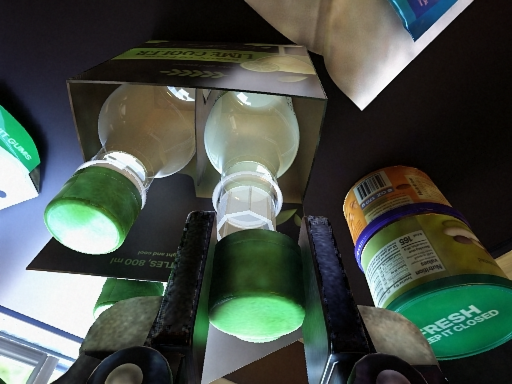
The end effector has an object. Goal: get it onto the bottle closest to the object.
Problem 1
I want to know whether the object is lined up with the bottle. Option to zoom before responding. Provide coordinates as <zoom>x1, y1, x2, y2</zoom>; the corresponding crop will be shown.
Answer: <zoom>140, 150, 370, 380</zoom>
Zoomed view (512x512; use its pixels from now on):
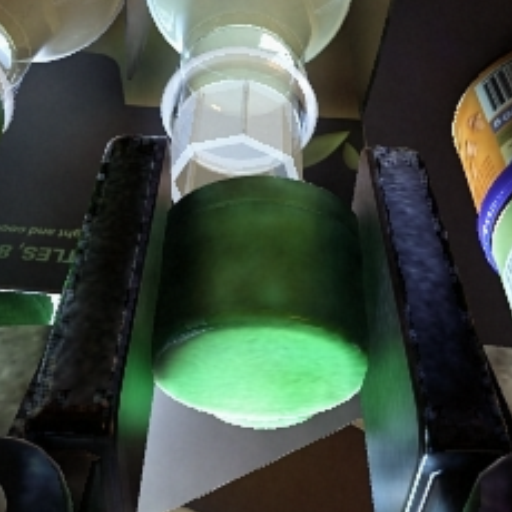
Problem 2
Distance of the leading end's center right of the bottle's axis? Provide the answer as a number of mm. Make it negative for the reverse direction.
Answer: 4.0
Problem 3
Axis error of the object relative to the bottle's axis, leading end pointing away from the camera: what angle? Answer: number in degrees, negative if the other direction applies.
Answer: -6
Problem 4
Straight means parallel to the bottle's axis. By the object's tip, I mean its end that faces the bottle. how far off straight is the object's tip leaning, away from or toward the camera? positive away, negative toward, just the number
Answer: -6°
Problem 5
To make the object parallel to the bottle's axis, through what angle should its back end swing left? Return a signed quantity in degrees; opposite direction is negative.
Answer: 1
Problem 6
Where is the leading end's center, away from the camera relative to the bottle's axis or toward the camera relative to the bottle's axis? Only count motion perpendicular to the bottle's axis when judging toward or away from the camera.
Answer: Toward
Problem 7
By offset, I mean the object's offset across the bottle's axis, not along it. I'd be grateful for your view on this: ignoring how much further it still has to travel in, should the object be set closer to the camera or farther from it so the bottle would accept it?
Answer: farther
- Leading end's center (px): x=261, y=241
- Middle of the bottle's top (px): x=234, y=187
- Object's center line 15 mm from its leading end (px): x=259, y=353
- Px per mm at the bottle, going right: 6.7
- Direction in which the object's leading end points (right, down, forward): [0.02, -0.67, 0.74]
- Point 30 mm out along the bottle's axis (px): x=221, y=373
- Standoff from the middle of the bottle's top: 14.4 mm
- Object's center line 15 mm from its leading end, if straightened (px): x=258, y=345
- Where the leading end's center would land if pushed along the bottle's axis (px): x=263, y=164
